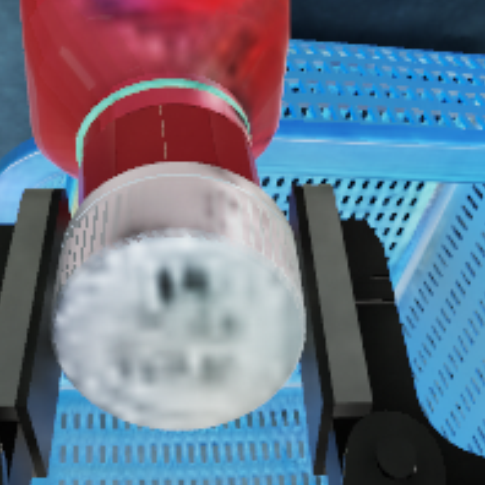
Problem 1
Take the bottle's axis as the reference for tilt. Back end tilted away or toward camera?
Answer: toward

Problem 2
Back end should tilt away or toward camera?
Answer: away

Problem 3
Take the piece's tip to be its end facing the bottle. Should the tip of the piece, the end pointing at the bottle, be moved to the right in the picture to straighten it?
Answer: No

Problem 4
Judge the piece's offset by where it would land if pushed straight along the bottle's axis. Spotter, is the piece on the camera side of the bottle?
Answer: Yes

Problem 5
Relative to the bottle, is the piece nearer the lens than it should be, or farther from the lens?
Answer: Nearer

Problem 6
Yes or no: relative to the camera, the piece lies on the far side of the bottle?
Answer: No
